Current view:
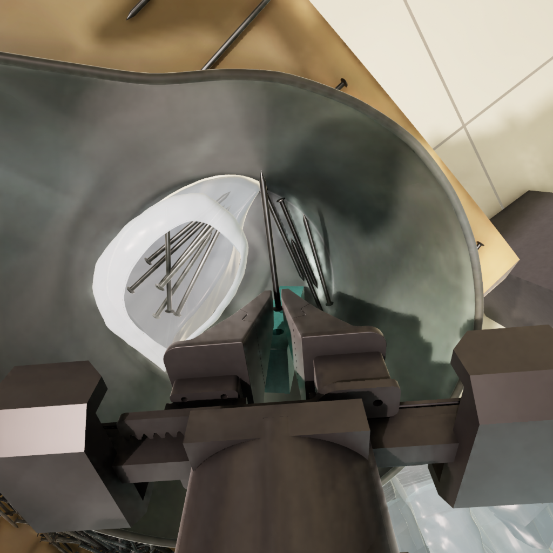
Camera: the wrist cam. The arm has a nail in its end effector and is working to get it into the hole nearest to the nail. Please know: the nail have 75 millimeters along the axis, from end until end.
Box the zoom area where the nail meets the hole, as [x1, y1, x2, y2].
[230, 250, 330, 350]
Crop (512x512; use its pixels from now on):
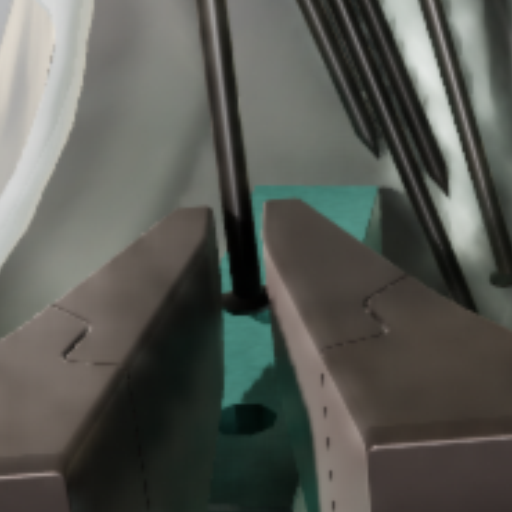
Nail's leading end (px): (249, 305)
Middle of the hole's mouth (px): (242, 419)
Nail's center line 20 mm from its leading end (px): (227, 132)
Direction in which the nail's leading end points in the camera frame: [0.12, 0.94, 0.33]
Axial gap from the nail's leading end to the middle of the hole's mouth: 12.9 mm
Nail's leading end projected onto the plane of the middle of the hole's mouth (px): (256, 412)
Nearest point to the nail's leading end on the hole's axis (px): (235, 312)
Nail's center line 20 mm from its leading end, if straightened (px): (238, 131)
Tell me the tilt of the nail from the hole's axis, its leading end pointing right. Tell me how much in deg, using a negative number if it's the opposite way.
3
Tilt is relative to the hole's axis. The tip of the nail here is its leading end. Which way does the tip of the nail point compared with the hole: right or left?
Right
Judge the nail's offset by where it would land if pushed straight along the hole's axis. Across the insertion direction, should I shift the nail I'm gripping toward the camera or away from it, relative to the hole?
I should shift it toward the camera.
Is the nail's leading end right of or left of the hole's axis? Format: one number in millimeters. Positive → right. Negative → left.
1.6
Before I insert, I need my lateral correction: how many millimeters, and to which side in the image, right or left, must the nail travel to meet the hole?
1.6 mm, left
